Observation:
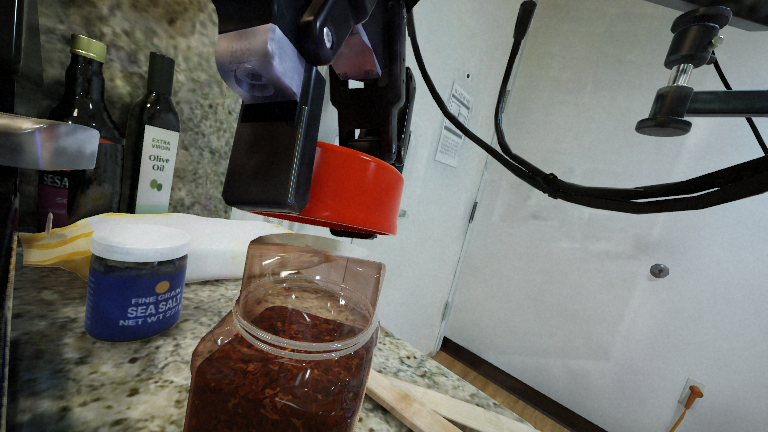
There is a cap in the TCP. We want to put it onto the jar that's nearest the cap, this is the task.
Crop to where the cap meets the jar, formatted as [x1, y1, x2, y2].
[140, 50, 460, 370]
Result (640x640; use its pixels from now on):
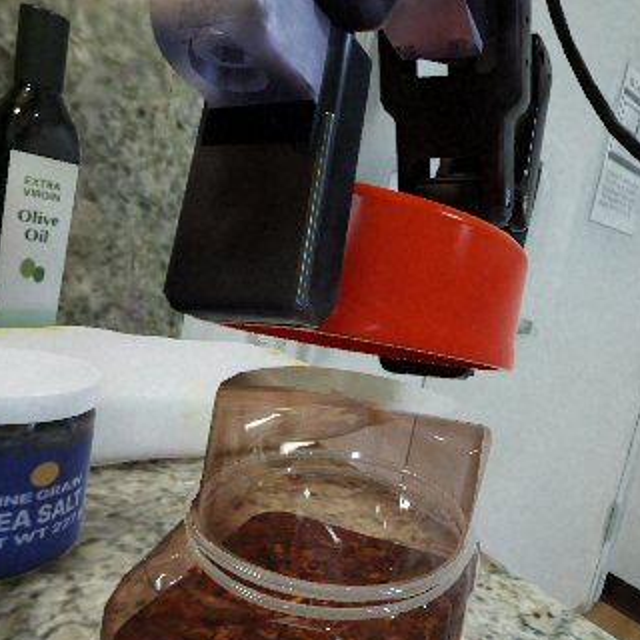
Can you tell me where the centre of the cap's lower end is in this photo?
(359, 350)
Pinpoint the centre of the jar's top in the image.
(362, 405)
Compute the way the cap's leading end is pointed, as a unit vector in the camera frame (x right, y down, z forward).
[-0.16, 0.98, -0.12]
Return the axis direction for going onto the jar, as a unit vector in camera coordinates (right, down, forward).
[-0.22, 0.96, 0.14]
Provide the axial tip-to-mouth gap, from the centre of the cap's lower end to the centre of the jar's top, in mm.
10.9 mm
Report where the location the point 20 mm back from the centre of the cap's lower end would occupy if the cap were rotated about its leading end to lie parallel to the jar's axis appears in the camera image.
(381, 240)
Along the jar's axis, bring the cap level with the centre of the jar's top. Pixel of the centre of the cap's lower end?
(348, 406)
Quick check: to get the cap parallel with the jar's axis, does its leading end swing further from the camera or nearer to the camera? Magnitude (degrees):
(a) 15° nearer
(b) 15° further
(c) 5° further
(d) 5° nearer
b
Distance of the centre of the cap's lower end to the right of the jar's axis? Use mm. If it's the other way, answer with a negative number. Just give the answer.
-2.4
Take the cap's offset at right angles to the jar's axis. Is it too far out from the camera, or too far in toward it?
Too far in toward the camera, 2.2 mm.
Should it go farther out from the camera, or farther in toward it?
Farther out from the camera, 2.2 mm.
